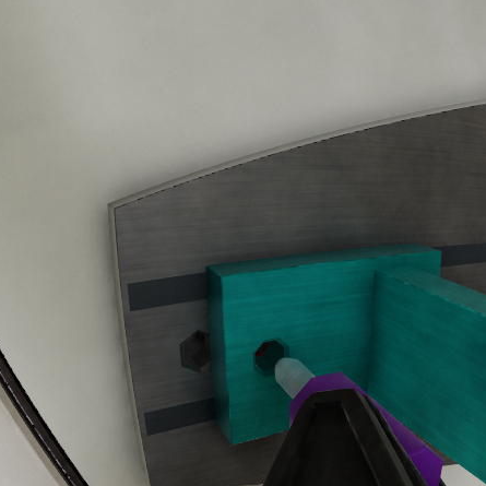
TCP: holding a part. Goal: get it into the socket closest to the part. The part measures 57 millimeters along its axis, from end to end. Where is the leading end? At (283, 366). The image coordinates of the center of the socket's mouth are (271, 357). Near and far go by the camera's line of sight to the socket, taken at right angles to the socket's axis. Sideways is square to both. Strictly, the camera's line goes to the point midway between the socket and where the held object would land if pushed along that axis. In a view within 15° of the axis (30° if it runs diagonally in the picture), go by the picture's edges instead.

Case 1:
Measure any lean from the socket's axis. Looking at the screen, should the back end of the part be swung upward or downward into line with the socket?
upward
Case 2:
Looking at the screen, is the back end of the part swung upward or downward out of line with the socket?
downward
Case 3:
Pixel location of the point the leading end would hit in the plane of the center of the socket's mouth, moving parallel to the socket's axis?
(264, 350)
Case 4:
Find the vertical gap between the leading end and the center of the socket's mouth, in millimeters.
12 mm
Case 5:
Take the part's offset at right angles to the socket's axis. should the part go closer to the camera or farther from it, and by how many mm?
farther from the camera, 3 mm
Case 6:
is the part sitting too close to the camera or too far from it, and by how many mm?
too close to the camera, 3 mm
